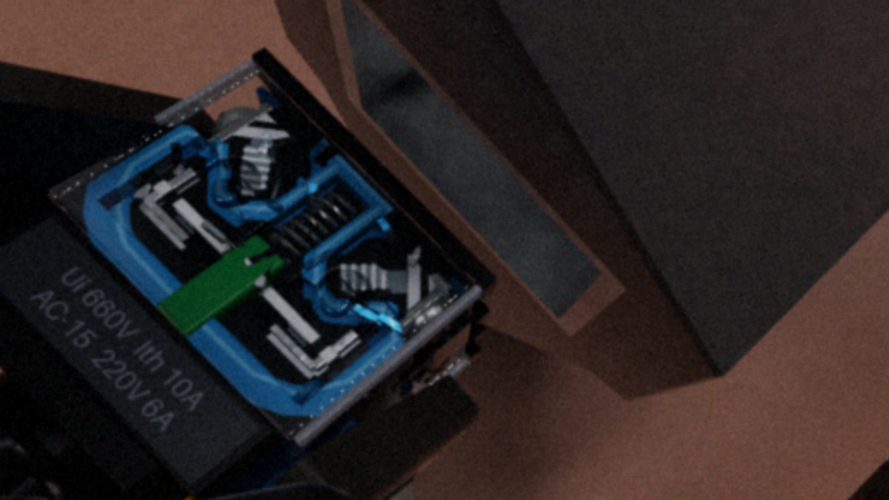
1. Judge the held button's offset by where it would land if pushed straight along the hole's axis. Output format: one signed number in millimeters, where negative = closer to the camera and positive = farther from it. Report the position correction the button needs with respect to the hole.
-1.8
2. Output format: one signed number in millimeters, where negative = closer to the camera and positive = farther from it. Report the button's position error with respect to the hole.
1.8
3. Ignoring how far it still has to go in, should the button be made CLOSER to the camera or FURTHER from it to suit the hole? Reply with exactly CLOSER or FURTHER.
CLOSER
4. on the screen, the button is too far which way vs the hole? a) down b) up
b
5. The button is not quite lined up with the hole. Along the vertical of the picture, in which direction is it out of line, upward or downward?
Upward
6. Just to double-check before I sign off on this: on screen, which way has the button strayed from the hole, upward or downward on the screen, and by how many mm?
Upward, 2.5 mm
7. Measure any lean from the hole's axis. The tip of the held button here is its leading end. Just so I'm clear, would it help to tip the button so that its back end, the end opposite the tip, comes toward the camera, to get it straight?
No
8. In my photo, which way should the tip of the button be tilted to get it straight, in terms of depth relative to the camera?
Toward the camera
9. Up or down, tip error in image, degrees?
Down 2°
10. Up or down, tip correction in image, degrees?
Up 2°
